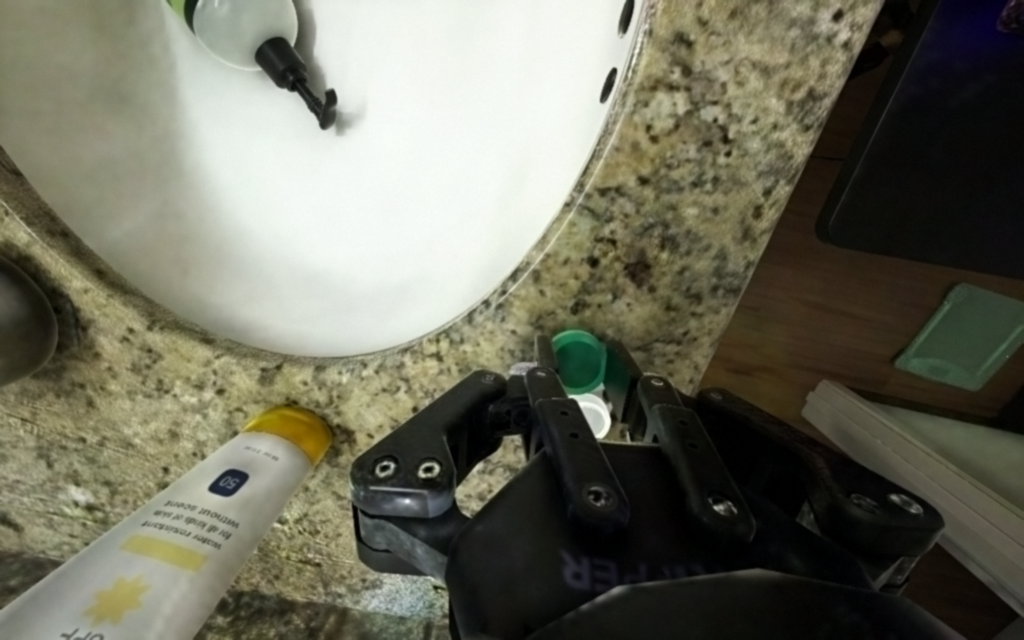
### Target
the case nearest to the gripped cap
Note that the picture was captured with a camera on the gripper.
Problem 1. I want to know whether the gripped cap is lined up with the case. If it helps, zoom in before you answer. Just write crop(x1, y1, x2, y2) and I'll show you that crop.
crop(480, 260, 640, 420)
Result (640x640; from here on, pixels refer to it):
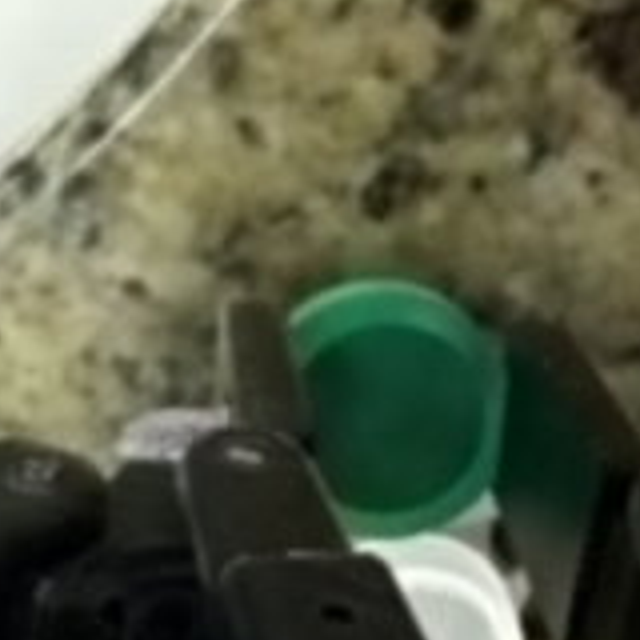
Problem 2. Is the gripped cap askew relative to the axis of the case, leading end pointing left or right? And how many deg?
6° left
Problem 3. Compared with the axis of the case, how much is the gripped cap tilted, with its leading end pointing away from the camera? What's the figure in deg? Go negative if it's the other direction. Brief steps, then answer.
Leading end at (373, 399)
10 mm back along its center line: (388, 421)
If it were straight, that would be at (385, 439)
The difference has a component of 15.1 px closer to the camera
At about 7.39 px/mm, that's 15.1 / 7.39 = 2.0 mm
Its tail end leans asin(2.0 / 10) = 12° that way, so its leading end points farther from the camera
Final answer: +12
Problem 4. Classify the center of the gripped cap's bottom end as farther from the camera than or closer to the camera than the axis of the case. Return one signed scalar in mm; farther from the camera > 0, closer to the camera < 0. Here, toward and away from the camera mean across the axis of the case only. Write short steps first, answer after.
Leading end at (373, 399), case at (449, 451)
Gap along the axis ≈ 13.5 mm
Pushed straight on, it lands at (360, 352)
Its miss has a component of 120.4 px closer to the camera
Scale that way ≈ 6.48 px/mm
Offset = 120.4 / 6.48 = 18.6 mm
Final answer: -18.6
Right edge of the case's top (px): (546, 423)
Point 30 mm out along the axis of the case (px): (495, 579)
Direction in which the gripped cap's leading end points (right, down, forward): [0.01, -0.15, 0.99]
